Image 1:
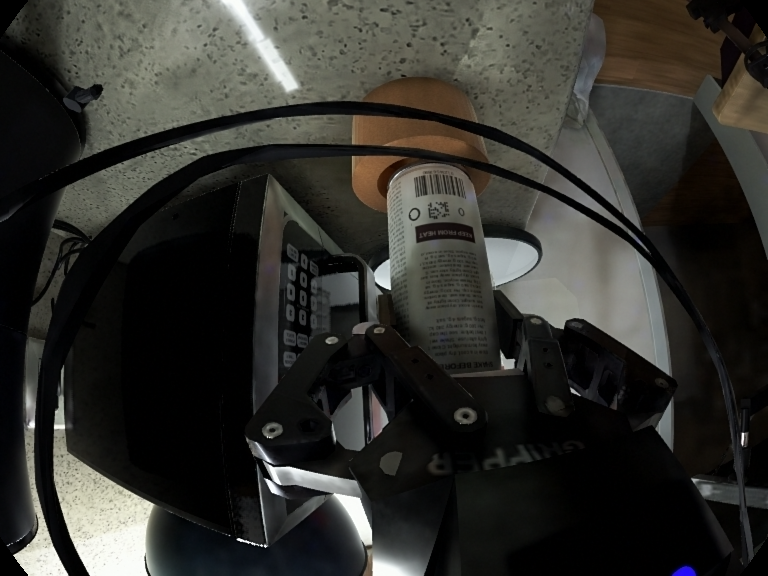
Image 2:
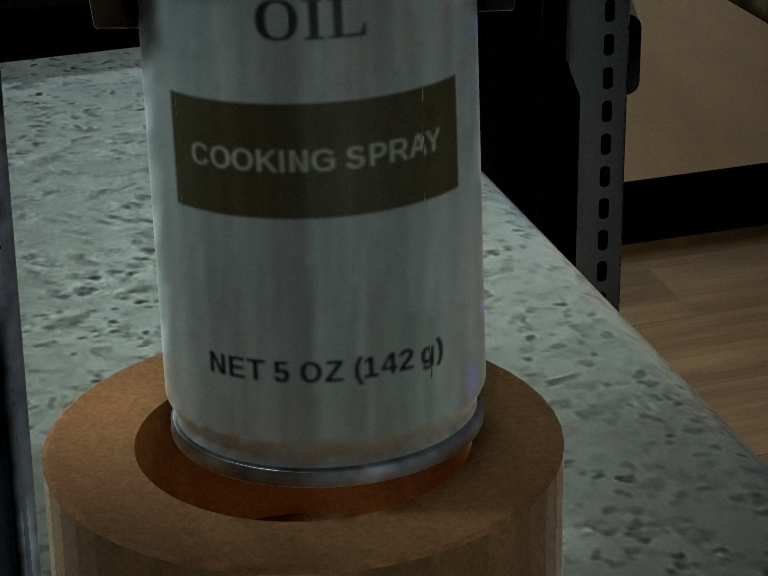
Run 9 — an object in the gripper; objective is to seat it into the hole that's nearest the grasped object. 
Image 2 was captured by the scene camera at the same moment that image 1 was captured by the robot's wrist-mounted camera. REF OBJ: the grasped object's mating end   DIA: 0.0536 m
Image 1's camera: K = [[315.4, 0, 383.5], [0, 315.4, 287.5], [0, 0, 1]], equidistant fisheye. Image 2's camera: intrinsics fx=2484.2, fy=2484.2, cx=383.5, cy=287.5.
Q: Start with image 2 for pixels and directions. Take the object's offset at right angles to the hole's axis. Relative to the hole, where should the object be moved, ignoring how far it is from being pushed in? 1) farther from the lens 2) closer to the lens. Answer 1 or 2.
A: 2

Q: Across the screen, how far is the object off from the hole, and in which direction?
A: 4.2 mm to the right

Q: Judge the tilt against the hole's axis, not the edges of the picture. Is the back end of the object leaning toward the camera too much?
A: No

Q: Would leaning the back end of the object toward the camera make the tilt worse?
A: No
